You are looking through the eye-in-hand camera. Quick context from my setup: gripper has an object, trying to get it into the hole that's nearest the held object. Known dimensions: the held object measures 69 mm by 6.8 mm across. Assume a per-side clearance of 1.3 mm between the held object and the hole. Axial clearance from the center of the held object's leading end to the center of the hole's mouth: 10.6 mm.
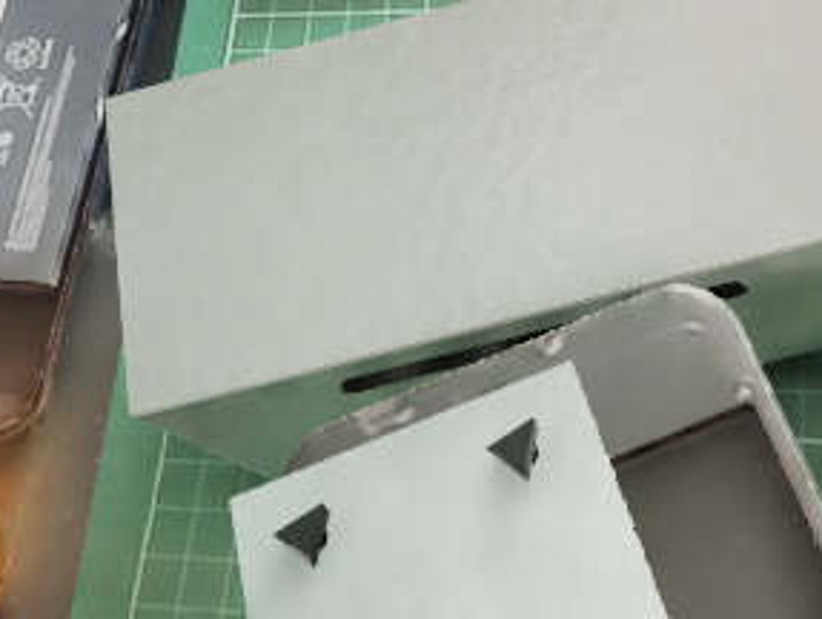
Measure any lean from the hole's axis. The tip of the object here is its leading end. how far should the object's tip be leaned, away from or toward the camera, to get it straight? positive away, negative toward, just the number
-5°

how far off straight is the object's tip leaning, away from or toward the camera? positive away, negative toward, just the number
+5°

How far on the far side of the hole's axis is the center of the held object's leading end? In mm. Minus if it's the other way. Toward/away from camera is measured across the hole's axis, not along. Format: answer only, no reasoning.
-33.5

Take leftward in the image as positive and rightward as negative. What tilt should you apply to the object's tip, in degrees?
-8°

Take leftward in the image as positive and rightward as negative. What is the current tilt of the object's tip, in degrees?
8°
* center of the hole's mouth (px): (541, 338)
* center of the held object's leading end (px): (489, 356)
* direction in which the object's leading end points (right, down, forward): [-0.34, -0.81, 0.49]
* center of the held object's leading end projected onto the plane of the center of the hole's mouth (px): (475, 286)
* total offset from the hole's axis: 34.5 mm
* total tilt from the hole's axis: 10 degrees
